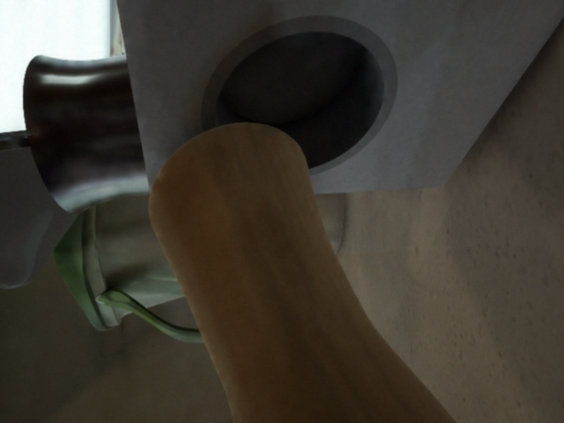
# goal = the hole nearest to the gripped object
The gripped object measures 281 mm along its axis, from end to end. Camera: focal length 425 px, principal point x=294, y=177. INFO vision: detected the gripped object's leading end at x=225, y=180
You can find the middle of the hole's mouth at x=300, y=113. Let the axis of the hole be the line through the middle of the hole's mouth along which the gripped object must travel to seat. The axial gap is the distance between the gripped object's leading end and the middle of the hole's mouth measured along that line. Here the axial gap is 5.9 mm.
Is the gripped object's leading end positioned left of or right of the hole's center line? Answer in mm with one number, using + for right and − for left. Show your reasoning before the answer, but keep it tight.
Leading end at x=225, y=180, hole at x=300, y=113
Gap along the axis ≈ 5.9 mm
Pushed straight in, it lands at x=223, y=163
Its miss has a component of 84.1 px left
Scale that way ≈ 3.85 px/mm
Offset = 84.1 / 3.85 = 21.8 mm
Answer: -21.8

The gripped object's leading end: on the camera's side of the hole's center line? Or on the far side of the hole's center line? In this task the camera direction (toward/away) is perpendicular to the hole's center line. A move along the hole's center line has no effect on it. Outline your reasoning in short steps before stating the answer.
Leading end at x=225, y=180, hole at x=300, y=113
Gap along the axis ≈ 5.9 mm
Pushed straight in, it lands at x=223, y=163
Its miss has a component of 35.4 px away from the camera
Scale that way ≈ 2.6 px/mm
Offset = 35.4 / 2.6 = 13.6 mm
Answer: far side

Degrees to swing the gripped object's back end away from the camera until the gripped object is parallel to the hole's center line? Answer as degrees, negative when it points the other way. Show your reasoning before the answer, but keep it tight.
If it were straight, the gripped object would be seen about 53° from end-on
It's seen about 52° from end-on
Its back end leans 53 - 52 = 1° towards the camera, so its leading end points away from the camera
Answer: 1

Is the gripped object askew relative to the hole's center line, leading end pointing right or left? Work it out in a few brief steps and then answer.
Leading end at x=225, y=180
50 mm back along its center line: x=304, y=364
If it were straight, that would be at x=245, y=384
The difference has a component of 61.0 px right
At about 5.15 px/mm, that's 61.0 / 5.15 = 11.8 mm
Its back end leans asin(11.8 / 50) = 14° that way, so its leading end points left
Answer: left

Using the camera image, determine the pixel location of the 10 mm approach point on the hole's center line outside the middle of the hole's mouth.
x=308, y=143

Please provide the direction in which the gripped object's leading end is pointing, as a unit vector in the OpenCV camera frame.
[-0.40, -0.72, 0.56]
